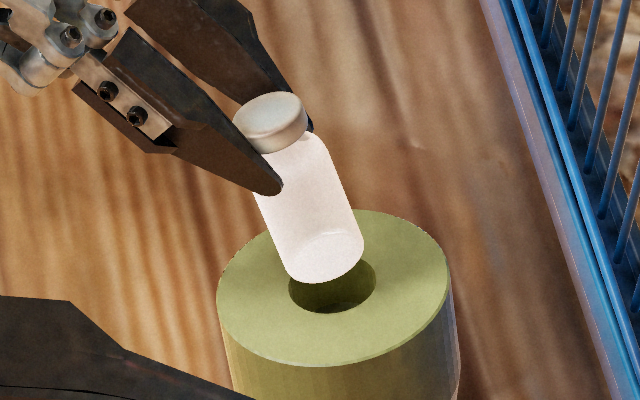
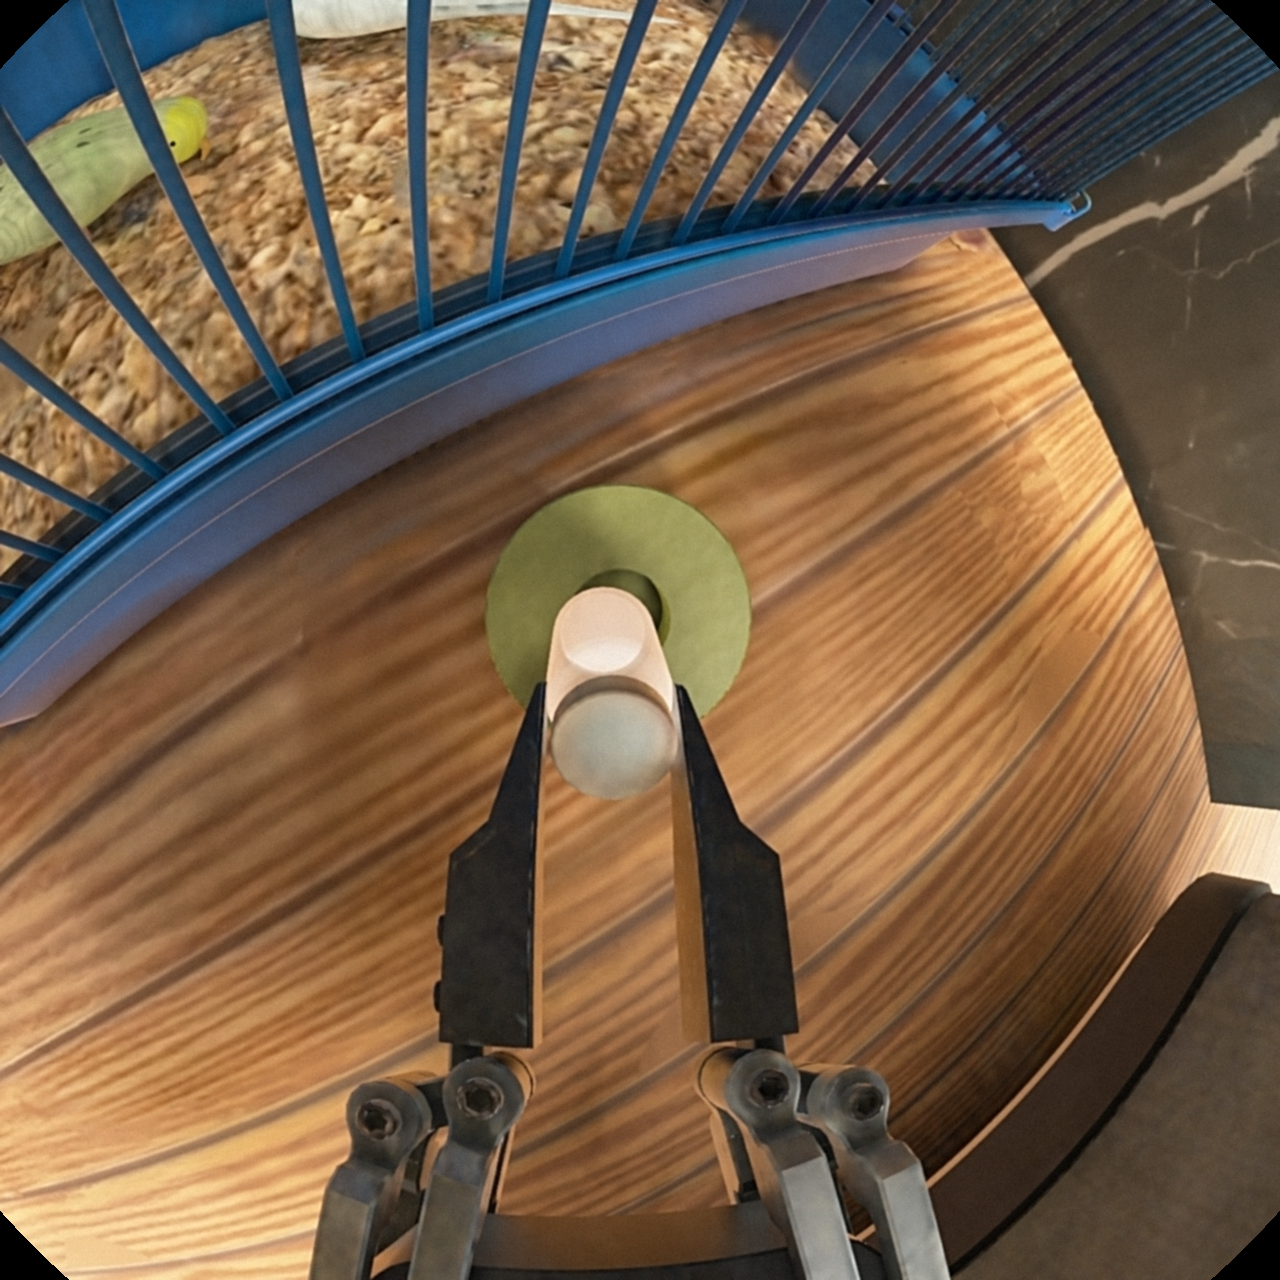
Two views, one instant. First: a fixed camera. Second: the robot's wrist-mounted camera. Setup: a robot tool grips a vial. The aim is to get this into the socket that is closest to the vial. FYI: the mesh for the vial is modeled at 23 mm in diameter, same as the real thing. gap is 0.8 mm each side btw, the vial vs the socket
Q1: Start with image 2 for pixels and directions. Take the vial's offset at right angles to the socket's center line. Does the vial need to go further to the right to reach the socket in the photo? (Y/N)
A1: Y
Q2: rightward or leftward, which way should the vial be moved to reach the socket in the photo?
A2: rightward
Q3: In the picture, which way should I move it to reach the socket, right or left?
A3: right
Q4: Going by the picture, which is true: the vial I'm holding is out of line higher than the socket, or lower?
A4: lower
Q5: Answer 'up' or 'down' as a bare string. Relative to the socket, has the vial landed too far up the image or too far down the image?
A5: down
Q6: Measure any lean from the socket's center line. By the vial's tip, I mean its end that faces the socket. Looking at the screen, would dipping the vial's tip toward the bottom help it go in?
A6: Yes
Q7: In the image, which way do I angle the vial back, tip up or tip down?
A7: Tip down
